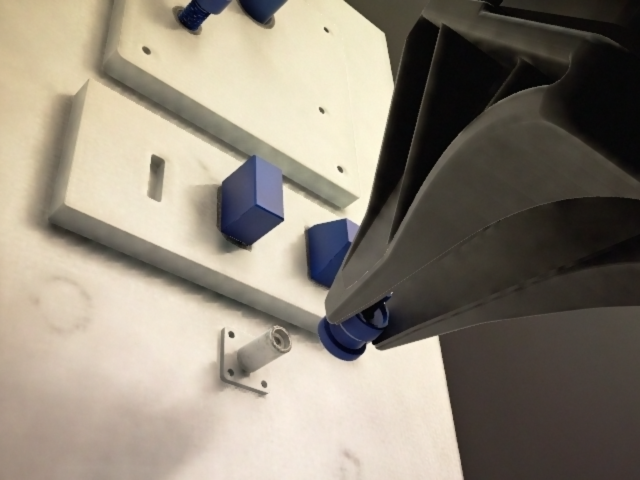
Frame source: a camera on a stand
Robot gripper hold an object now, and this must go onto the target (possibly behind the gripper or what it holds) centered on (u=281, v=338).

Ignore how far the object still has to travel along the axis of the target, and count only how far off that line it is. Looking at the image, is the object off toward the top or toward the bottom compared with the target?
It's off toward the bottom of the image.
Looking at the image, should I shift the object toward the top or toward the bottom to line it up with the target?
Shift it toward the top of the image.
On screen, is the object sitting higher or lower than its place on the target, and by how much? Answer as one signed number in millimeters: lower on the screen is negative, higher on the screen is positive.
-8 mm
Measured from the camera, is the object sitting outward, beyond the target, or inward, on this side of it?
Outward
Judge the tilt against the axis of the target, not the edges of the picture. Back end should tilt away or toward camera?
away
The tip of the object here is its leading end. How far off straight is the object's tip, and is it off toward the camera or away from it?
3°, away from the camera
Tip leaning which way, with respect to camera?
Away from the camera.
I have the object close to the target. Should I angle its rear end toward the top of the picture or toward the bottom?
Bottom
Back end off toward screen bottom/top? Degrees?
Toward screen top, 12°
